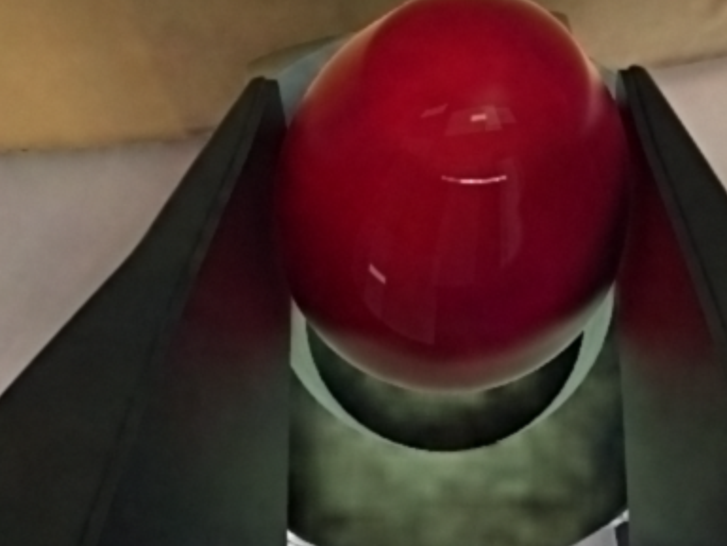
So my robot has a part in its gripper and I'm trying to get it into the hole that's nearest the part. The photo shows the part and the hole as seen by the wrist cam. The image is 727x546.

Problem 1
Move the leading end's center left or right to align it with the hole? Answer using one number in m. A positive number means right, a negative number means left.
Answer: -0.0006
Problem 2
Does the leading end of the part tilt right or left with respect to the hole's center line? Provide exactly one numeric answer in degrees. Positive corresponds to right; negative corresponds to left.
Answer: -5
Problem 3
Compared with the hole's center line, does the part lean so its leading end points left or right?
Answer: left
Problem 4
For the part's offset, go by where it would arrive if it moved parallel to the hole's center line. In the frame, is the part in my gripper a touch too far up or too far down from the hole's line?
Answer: up
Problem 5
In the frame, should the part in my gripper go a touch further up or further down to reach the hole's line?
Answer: down
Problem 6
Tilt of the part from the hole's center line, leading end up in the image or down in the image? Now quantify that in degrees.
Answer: down, 4 deg
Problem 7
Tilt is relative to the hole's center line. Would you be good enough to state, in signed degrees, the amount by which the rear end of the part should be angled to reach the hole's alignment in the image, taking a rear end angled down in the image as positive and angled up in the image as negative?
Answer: +4°
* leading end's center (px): (445, 233)
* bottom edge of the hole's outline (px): (440, 452)
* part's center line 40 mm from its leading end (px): (481, 62)
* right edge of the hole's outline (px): (614, 274)
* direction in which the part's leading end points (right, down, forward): [-0.08, 0.40, 0.91]
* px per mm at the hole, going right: 7.9
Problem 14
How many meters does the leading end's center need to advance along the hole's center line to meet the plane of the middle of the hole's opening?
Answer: Unclear from nearly end-on: probably 0.0000 to 0.0100 m. A look from the side would settle it.
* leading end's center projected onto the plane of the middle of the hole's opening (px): (446, 243)
